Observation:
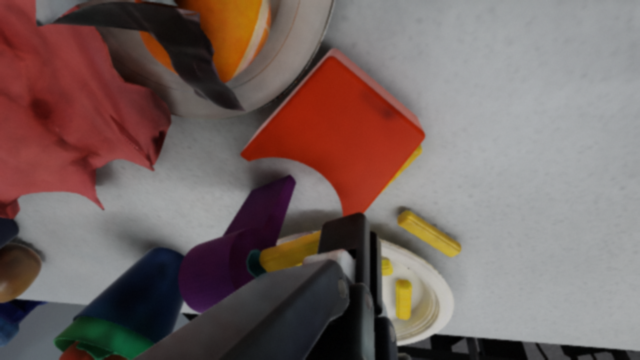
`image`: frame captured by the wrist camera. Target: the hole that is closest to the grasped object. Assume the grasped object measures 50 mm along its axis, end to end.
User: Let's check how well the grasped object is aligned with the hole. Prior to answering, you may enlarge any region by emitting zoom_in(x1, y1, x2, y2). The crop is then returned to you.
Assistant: zoom_in(230, 210, 350, 330)
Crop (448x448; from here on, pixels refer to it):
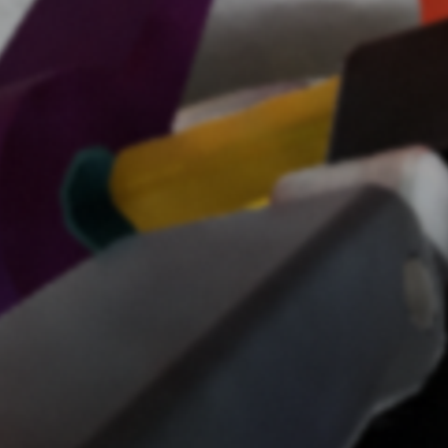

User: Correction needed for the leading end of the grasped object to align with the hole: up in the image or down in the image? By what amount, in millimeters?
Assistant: 0.4 mm down

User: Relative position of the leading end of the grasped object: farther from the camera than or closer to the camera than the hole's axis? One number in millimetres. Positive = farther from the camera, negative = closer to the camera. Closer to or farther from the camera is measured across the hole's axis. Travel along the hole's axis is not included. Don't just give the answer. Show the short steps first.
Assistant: Leading end at (129, 195), hole at (105, 204)
Gap along the axis ≈ 1.5 mm
Pushed straight in, it lands at (122, 197)
Its miss has a component of 17.7 px farther from the camera
Scale that way ≈ 5.04 px/mm
Offset = 17.7 / 5.04 = 3.5 mm
So: 3.5

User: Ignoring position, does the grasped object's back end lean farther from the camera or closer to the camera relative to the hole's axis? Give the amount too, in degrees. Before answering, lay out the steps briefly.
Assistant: If it were straight, the grasped object would be seen about 48° from end-on
It's seen about 56° from end-on
Its back end leans 56 - 48 = 8° farther from the camera, so its leading end points closer to the camera
So: 8° farther

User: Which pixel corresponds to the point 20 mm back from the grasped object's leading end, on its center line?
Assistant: (251, 155)

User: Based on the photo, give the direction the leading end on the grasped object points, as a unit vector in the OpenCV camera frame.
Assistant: [-0.88, 0.36, 0.31]

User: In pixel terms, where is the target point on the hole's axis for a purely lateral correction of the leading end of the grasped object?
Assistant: (113, 202)

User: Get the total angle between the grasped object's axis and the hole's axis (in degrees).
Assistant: 9
